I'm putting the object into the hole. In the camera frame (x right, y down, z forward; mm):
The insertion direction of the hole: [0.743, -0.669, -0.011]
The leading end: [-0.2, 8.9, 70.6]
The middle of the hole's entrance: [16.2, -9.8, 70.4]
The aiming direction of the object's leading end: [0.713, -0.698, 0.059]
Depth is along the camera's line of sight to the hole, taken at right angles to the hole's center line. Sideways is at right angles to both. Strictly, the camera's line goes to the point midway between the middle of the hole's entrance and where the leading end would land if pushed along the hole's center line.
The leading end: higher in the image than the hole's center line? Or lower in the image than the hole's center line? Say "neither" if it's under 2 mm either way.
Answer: Lower
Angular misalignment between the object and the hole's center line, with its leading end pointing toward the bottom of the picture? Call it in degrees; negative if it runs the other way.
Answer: -3
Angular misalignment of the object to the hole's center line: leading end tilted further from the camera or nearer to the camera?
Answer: Further
